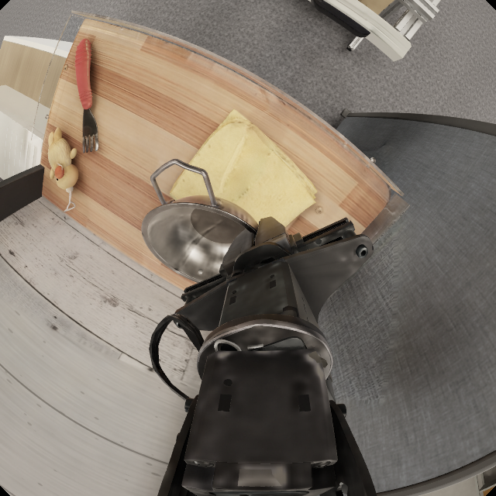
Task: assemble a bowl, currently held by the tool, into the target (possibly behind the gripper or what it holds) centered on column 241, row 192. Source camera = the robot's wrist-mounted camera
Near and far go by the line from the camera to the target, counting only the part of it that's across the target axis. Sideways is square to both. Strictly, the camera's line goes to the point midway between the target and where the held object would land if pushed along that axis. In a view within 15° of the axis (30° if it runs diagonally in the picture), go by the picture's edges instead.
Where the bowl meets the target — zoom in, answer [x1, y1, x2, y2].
[110, 50, 340, 280]
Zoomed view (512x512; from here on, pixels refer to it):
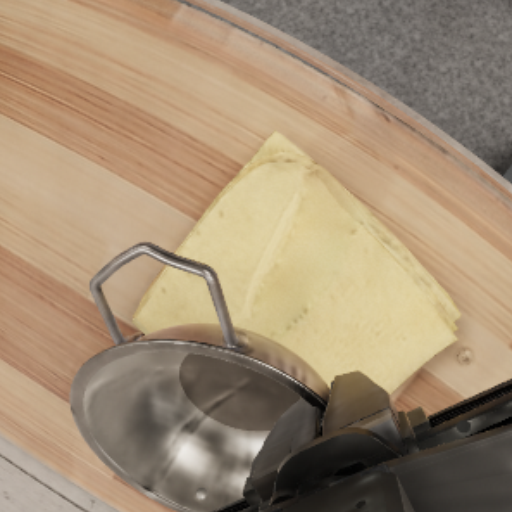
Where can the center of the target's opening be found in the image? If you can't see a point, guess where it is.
(292, 316)
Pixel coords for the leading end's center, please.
(238, 387)
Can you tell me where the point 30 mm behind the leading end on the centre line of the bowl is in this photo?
(212, 455)
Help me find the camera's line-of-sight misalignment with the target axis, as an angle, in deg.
20 deg
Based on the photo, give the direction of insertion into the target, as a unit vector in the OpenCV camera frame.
[0.12, -0.51, 0.85]
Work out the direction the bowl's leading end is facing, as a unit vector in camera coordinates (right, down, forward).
[0.20, -0.78, 0.59]
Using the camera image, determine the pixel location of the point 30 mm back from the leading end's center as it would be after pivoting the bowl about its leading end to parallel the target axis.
(216, 429)
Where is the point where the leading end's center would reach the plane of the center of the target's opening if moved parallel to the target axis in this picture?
(263, 342)
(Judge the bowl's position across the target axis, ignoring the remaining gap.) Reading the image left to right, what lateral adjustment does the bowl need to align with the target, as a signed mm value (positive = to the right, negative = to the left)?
+5.9 mm
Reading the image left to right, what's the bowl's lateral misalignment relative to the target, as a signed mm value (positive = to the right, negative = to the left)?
-5.9 mm
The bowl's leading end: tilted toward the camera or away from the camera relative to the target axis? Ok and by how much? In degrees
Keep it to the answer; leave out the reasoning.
Toward, 21 deg
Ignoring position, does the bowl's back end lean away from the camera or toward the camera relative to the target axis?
Away
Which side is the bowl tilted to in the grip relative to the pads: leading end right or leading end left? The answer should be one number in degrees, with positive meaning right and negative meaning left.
21
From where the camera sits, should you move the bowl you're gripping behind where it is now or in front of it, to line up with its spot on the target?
In front
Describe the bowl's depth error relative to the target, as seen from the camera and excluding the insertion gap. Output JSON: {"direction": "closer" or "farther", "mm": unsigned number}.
{"direction": "farther", "mm": 16.4}
